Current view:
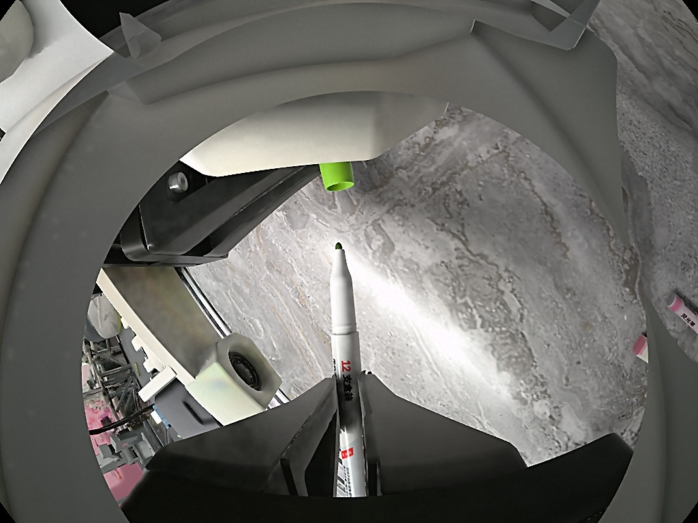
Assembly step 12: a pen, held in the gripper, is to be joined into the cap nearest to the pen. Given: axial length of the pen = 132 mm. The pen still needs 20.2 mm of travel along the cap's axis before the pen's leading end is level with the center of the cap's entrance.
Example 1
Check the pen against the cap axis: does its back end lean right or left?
Left
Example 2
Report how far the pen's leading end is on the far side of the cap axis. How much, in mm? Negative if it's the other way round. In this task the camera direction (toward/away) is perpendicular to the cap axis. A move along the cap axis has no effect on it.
-0.3
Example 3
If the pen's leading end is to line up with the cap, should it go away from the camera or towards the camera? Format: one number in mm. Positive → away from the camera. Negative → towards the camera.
0.3
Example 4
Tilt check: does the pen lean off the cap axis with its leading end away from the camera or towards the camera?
Away
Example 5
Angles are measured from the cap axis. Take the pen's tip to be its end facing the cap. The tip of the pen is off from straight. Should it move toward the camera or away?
toward
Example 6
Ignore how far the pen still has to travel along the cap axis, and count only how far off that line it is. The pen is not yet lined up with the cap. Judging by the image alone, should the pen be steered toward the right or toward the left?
Toward the right
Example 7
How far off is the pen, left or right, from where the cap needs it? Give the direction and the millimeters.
4.6 mm left
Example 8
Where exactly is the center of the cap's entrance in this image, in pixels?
x=339, y=186
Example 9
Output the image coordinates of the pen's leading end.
x=338, y=242
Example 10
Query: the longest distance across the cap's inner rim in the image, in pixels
26 px
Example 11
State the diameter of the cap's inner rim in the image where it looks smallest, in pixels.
7 px
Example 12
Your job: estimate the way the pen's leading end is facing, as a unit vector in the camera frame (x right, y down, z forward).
[-0.07, -0.99, 0.10]
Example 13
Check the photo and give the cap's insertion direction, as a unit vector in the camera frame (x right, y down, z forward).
[-0.20, -0.98, 0.02]
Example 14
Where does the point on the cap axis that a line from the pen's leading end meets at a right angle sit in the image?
x=350, y=239
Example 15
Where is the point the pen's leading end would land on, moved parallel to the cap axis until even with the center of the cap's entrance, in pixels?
x=327, y=188
